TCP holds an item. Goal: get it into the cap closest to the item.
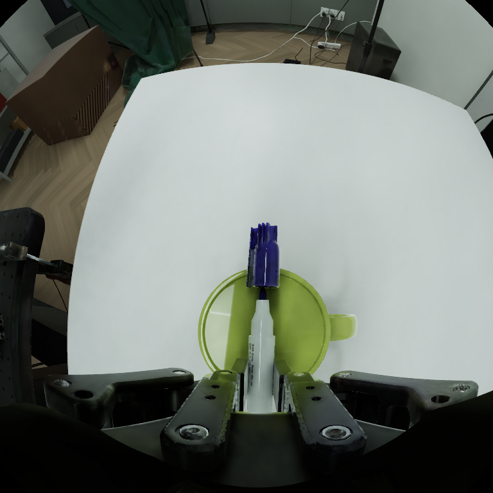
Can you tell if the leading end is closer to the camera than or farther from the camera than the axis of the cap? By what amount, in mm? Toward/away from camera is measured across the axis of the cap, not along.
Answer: Unclear from this view: somewhere between 18.0 mm closer and 10.0 mm farther. A closer look or another angle would help.
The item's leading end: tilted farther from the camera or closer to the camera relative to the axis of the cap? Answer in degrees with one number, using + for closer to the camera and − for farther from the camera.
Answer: -1
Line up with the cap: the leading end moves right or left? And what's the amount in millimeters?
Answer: right, 1.8 mm
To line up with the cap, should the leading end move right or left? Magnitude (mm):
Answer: right, 1.8 mm
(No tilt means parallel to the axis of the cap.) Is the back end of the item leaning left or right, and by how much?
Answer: Right, 2°
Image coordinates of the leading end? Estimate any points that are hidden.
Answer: (262, 287)
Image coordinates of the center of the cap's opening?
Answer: (265, 286)
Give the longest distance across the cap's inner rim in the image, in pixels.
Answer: 22 px
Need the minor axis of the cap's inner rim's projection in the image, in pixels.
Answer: 2 px
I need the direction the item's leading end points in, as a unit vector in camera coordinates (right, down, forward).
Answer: [0.03, -0.96, 0.28]
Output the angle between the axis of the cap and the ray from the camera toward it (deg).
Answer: 85°
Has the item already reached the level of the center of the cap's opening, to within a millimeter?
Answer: yes
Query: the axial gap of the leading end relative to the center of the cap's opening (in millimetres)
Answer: 0.4 mm
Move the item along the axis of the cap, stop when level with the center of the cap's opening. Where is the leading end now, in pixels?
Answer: (262, 286)
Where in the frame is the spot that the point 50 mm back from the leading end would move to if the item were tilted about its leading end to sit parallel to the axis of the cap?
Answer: (258, 370)
